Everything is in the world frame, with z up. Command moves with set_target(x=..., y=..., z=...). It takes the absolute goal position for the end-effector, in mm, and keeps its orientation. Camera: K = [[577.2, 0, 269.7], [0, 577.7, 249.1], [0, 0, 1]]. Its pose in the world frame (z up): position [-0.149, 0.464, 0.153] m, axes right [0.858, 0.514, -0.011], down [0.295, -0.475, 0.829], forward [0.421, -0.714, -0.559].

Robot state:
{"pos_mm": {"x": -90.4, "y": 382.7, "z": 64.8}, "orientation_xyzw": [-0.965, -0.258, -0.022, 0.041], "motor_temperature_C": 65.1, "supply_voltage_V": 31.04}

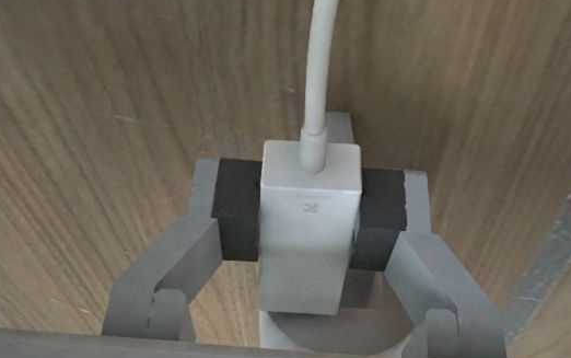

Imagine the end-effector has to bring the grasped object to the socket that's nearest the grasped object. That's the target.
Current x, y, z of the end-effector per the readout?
{"x": -90.4, "y": 382.7, "z": 64.8}

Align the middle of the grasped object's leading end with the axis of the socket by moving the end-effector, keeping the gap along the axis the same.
set_target(x=-79.7, y=389.1, z=60.3)
